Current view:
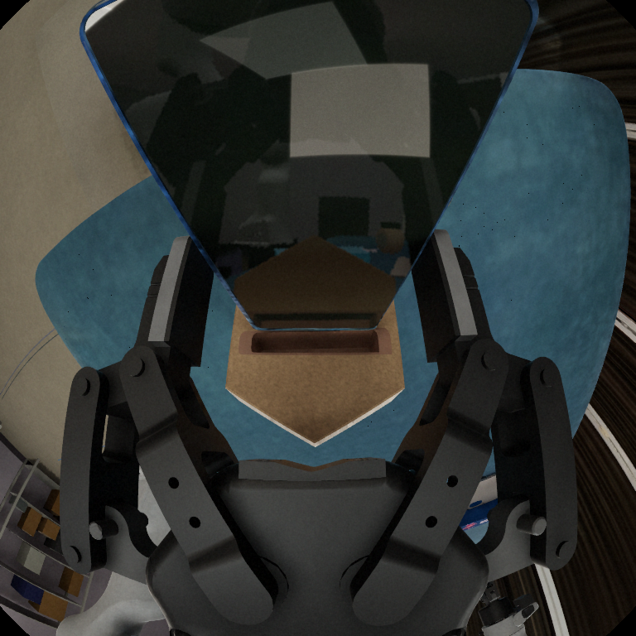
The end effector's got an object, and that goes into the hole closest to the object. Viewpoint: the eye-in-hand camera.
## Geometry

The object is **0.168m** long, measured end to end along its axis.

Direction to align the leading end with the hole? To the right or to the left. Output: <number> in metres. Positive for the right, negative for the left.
+0.0003

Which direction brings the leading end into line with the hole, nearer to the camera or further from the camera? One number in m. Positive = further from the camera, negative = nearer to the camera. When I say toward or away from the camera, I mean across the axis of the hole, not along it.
-0.0081

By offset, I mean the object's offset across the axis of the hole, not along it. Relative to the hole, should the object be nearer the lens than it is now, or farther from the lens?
Nearer

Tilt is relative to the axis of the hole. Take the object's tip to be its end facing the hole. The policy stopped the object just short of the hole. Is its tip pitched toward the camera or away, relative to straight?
Its tip is pitched away from the camera.

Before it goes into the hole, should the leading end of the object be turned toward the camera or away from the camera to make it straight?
toward
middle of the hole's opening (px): (314, 341)
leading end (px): (313, 324)
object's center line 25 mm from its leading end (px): (313, 309)
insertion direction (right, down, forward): [0.00, 0.48, 0.88]
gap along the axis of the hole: 0.0062 m
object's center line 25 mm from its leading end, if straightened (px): (313, 302)
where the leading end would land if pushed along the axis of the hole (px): (313, 329)
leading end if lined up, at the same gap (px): (314, 336)
